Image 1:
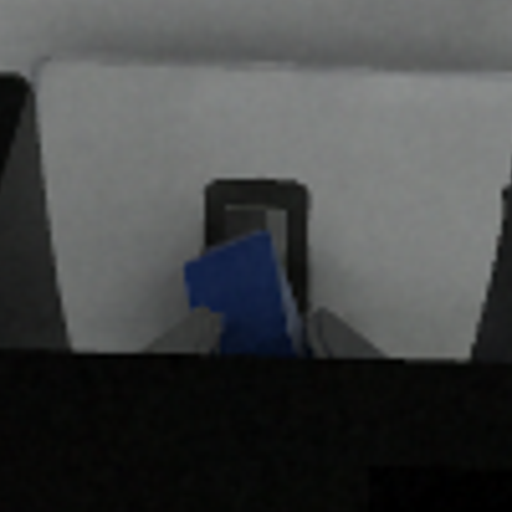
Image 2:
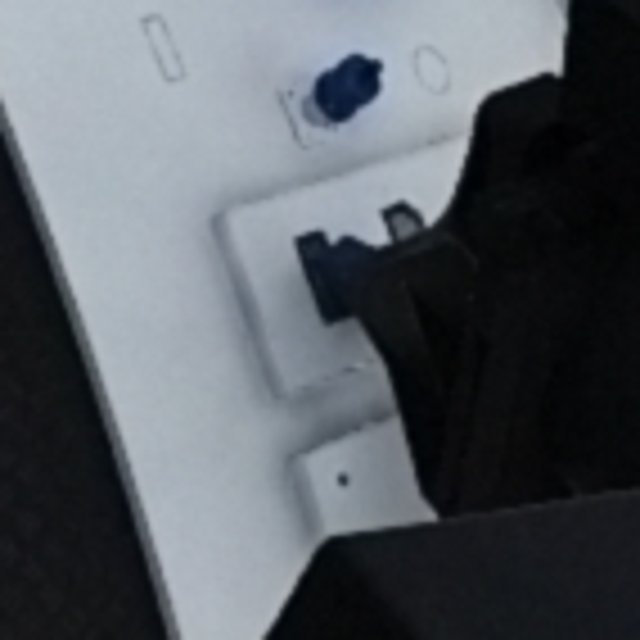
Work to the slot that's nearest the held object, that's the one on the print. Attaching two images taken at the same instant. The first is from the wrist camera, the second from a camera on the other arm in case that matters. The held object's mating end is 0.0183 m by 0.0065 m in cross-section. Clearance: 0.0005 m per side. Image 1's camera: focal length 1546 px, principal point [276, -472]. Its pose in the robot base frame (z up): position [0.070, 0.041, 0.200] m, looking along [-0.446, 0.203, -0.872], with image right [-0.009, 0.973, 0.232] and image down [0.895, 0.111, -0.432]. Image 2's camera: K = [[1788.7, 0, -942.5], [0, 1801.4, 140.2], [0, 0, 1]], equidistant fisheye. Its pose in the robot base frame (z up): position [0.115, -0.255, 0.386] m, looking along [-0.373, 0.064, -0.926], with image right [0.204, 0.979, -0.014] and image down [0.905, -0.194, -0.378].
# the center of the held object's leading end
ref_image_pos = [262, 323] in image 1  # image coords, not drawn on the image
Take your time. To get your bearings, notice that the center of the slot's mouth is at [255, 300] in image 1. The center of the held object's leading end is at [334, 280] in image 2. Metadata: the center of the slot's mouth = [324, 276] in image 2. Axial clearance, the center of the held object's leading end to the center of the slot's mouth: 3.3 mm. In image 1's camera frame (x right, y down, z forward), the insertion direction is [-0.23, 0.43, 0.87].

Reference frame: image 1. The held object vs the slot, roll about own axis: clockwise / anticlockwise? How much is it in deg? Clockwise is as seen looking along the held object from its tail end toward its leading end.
23° anticlockwise
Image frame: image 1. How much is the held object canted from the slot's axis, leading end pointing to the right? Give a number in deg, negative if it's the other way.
13
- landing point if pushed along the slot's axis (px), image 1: [255, 322]
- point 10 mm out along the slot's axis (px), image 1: [276, 300]
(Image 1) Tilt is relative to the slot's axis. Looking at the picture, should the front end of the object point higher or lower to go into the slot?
lower
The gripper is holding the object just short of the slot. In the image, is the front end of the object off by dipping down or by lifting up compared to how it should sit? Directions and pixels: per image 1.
up
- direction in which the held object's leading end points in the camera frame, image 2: [0.18, 0.10, 0.98]
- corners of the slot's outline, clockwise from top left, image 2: [301, 245], [320, 238], [345, 308], [327, 315]
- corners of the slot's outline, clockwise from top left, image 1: [224, 202], [289, 204], [288, 401], [220, 401]
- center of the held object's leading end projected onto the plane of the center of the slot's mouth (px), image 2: [327, 284]
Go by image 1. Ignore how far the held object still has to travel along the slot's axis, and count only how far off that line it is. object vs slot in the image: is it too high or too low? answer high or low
low
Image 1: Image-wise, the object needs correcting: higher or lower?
Higher
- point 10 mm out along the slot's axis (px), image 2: [345, 264]
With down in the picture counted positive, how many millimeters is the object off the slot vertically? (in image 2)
2.2 mm
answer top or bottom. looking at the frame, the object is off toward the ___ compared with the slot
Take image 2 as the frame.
bottom
